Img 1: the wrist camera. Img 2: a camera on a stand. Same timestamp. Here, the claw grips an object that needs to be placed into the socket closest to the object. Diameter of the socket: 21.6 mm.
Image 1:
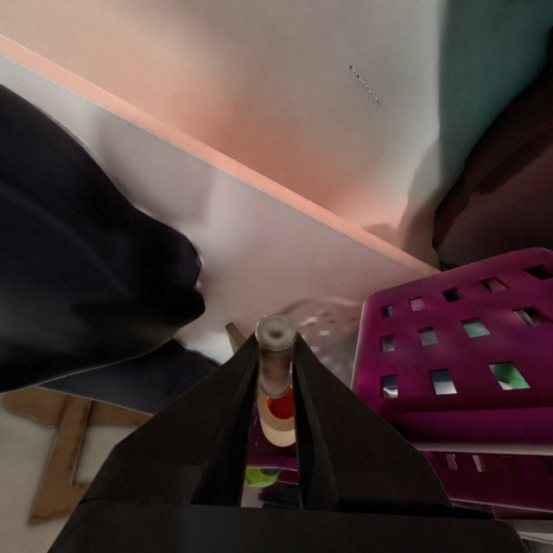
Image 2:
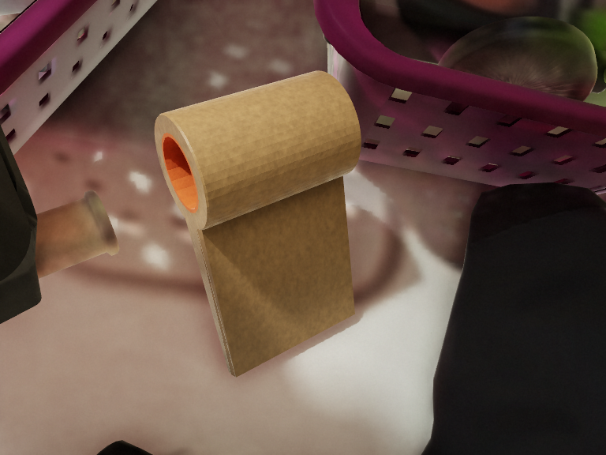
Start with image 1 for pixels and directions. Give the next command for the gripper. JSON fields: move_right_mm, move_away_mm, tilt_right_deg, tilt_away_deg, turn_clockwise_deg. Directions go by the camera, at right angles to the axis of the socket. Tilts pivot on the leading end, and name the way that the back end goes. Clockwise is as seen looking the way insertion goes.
{"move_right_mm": 5.2, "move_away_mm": -2.5, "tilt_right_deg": -1, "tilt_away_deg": -3, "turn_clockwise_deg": 0}
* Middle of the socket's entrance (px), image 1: (283, 399)
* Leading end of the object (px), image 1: (275, 382)
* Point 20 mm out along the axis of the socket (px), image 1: (284, 389)
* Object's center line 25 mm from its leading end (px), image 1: (275, 361)
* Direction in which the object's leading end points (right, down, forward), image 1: [-0.01, 0.76, 0.65]
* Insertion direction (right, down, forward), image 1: [0.00, 0.72, 0.70]
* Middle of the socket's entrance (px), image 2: (179, 173)
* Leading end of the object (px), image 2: (107, 220)
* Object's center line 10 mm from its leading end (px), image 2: (69, 234)
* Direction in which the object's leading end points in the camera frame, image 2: [0.85, -0.37, 0.38]
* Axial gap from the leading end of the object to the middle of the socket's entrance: 23.4 mm
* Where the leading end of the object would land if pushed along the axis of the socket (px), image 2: (186, 192)
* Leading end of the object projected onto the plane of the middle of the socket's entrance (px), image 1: (275, 395)

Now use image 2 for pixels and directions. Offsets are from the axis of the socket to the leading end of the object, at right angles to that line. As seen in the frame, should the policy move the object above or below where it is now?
Above

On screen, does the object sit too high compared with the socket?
No
